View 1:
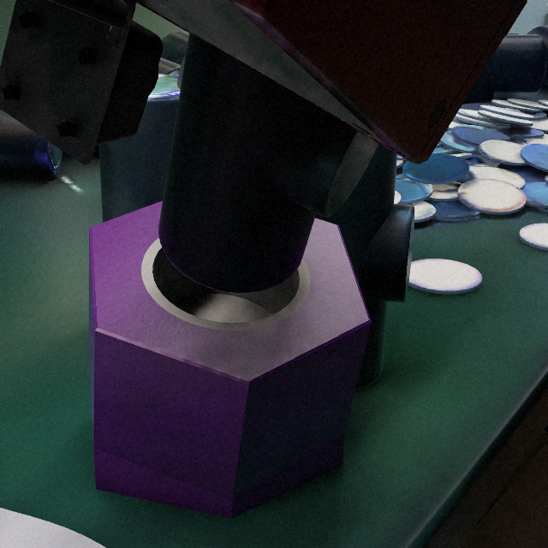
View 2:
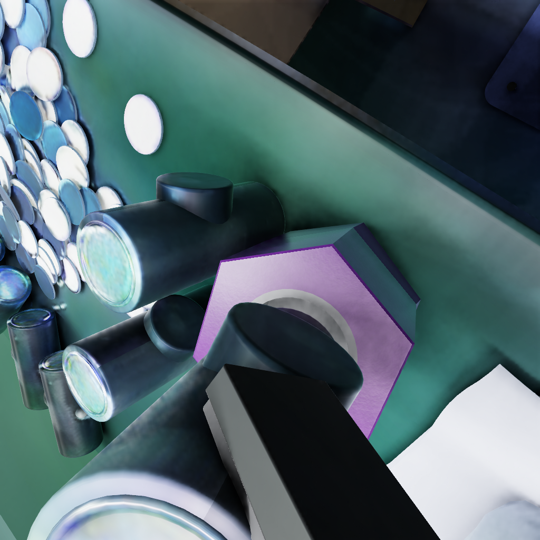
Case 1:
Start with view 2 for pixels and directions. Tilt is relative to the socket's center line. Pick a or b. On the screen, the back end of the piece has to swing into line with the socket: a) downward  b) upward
a
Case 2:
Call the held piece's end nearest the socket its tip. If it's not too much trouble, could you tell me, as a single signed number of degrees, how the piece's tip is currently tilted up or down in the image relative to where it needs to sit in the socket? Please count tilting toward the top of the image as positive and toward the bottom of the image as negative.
-5°
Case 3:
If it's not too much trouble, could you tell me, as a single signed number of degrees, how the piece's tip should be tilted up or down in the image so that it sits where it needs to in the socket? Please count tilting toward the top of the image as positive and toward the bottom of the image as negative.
+5°
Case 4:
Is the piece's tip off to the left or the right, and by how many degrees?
The left, 7°
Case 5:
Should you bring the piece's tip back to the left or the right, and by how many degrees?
The right, 7°
